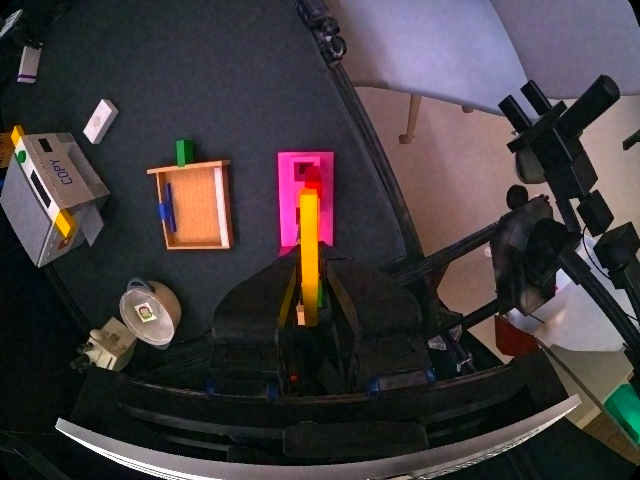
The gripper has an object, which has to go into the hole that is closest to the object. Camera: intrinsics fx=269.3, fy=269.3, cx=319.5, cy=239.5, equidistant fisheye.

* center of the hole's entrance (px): [304, 171]
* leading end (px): [311, 172]
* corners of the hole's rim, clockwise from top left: [294, 162], [314, 161], [314, 181], [294, 181]
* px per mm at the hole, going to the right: 0.9
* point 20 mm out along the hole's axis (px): [303, 173]
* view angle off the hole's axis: 5°
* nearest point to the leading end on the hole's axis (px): [304, 172]
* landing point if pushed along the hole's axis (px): [311, 172]
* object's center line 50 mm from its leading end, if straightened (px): [312, 177]

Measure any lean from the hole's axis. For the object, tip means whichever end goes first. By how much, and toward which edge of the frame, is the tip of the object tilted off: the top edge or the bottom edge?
11° toward the top edge

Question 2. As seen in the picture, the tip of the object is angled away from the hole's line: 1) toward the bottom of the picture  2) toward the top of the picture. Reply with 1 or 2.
2

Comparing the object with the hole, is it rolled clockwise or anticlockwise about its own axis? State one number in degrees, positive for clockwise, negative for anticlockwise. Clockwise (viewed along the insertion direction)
0

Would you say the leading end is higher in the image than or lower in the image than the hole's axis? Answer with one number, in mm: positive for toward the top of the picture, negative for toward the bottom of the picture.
-0.9

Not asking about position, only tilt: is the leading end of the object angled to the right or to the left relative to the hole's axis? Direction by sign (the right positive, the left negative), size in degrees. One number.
-1

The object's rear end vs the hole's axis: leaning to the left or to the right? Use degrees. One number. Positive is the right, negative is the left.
1
